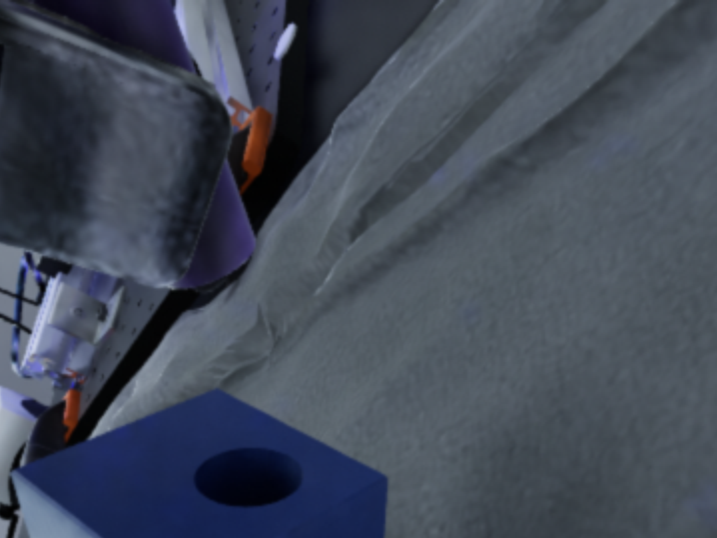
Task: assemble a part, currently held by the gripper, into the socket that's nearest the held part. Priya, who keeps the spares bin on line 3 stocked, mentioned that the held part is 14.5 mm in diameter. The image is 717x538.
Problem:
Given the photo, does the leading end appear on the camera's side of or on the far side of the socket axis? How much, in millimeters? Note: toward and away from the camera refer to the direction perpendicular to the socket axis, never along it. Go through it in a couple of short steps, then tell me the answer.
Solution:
Leading end at [206, 259], socket at [249, 475]
Gap along the axis ≈ 31.0 mm
Pushed straight in, it lands at [224, 457]
Its miss has a component of 19.7 px away from the camera
Scale that way ≈ 3.34 px/mm
Offset = 19.7 / 3.34 = 5.9 mm
Answer: far side, 5.9 mm

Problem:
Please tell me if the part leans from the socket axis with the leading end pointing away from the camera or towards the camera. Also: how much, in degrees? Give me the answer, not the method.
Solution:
away, 7 degrees

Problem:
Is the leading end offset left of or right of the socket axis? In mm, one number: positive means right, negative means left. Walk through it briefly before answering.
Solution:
Leading end at [206, 259], socket at [249, 475]
Gap along the axis ≈ 31.0 mm
Pushed straight in, it lands at [224, 457]
Its miss has a component of 23.0 px left
Scale that way ≈ 6.35 px/mm
Offset = 23.0 / 6.35 = 3.6 mm
Answer: -3.6

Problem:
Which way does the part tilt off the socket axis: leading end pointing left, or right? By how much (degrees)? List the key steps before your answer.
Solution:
Leading end at [206, 259]
20 mm back along its center line: [140, 99]
If it were straight, that would be at [190, 86]
The difference has a component of 50.1 px left
At about 8.63 px/mm, that's 50.1 / 8.63 = 5.8 mm
Its back end leans asin(5.8 / 20) = 17° that way, so its leading end points right
Answer: right, 17 degrees
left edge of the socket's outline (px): [194, 479]
